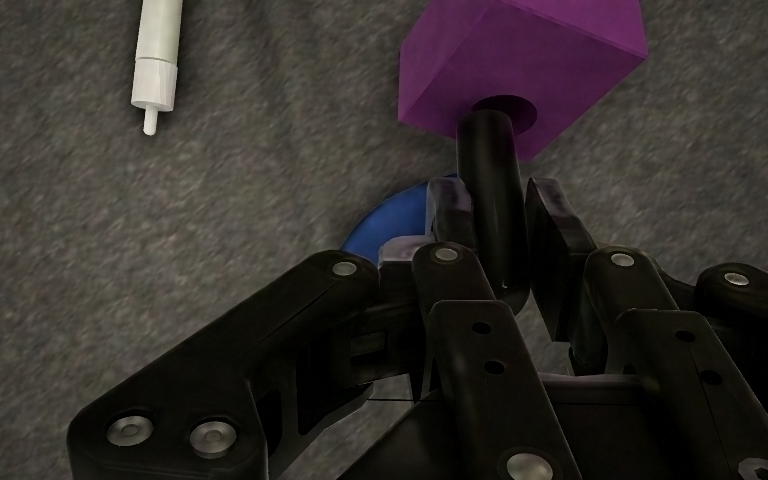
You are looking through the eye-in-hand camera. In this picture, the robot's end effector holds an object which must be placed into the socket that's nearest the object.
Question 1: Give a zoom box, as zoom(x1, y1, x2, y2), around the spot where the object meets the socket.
zoom(330, 60, 600, 330)
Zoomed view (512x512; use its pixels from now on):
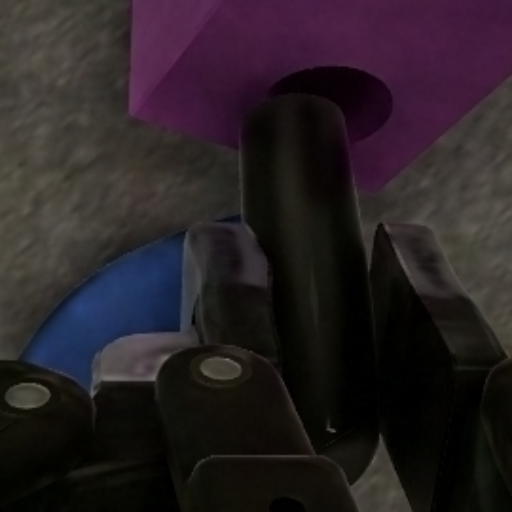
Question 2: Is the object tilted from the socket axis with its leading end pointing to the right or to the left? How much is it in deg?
left, 3°
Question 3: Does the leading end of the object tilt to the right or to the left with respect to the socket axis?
left
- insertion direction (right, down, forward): [0.04, -0.88, 0.47]
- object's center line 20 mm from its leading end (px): (303, 250)
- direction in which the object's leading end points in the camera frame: [-0.02, -0.90, 0.44]
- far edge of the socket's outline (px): (326, 148)
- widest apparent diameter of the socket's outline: 134 px
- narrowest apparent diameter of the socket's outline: 82 px
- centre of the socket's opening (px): (325, 108)
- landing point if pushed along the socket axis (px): (290, 110)
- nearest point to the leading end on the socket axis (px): (326, 122)
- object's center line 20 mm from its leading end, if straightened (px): (295, 248)
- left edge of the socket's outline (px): (259, 113)
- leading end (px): (291, 123)
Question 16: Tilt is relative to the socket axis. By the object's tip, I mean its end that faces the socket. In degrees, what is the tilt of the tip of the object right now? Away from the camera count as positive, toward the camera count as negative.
-2°
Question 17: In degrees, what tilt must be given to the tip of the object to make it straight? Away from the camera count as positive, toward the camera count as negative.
+2°
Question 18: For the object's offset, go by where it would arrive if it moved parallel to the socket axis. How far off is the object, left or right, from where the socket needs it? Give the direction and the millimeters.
4.7 mm left
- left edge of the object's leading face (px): (238, 129)
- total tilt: 4°
